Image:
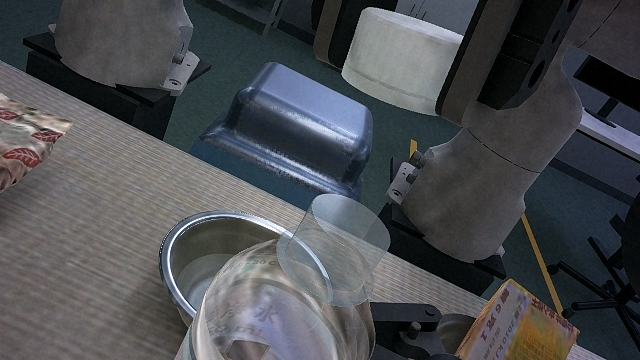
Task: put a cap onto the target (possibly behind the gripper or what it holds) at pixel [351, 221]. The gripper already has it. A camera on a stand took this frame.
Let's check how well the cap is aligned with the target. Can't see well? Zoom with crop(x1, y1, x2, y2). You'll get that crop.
crop(230, 0, 580, 350)
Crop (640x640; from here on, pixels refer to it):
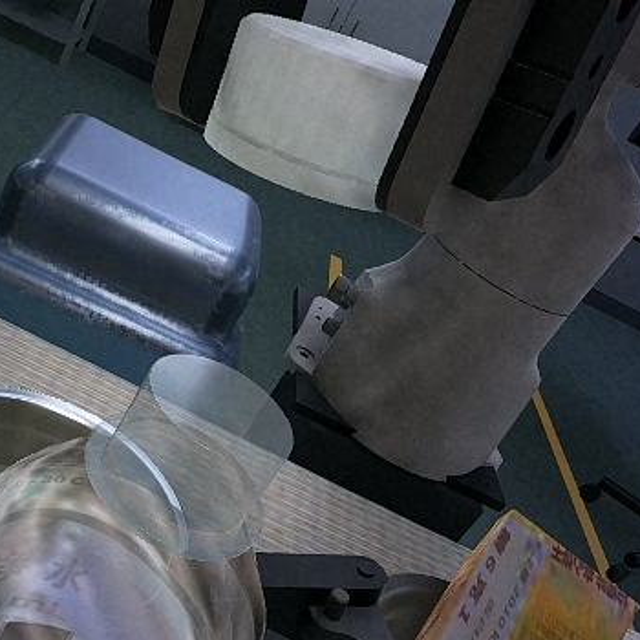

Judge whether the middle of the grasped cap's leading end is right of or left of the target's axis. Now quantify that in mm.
left, 6.8 mm

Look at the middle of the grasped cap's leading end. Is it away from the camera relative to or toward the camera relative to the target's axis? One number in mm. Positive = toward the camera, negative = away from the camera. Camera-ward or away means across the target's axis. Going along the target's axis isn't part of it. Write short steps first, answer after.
Bottom at [309, 166], target at [222, 405]
Gap along the axis ≈ 37.5 mm
Pushed straight on, it lands at [190, 372]
Its miss has a component of 11.3 px away from the camera
Scale that way ≈ 3.18 px/mm
Offset = 11.3 / 3.18 = 3.6 mm
Answer: -3.6

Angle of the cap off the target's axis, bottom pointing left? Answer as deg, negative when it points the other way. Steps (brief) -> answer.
Bottom at [309, 166]
10 mm back along its center line: [336, 96]
If it were straight, that would be at [347, 101]
The difference has a component of 12.2 px left
At about 7.57 px/mm, that's 12.2 / 7.57 = 1.6 mm
Its top leans asin(1.6 / 10) = 9° that way, so its bottom points right
Answer: -9

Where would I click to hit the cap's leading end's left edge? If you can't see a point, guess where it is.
[206, 128]

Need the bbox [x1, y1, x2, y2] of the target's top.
[148, 353, 294, 464]

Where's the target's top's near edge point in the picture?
[201, 444]

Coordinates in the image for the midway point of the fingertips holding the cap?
[327, 115]

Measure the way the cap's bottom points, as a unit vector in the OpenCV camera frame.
[-0.28, 0.85, 0.44]

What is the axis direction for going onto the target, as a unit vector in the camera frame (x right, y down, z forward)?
[-0.42, 0.78, 0.46]

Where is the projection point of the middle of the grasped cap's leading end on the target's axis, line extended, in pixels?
[350, 197]
